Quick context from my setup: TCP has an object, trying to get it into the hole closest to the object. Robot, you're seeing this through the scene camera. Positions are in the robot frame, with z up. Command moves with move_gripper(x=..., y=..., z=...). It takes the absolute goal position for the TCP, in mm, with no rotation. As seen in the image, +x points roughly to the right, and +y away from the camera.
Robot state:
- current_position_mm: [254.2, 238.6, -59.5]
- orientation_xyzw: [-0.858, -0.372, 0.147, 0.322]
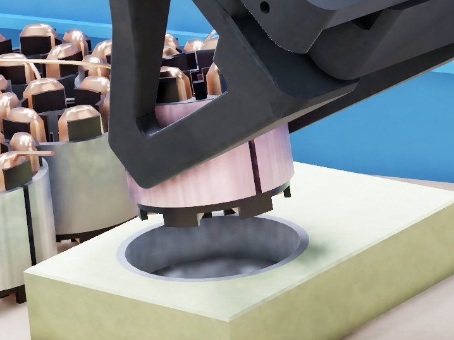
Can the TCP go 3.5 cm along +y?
move_gripper(x=254.2, y=273.6, z=-59.5)
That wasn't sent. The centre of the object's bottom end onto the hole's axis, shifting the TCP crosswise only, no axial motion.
move_gripper(x=253.3, y=231.5, z=-59.5)
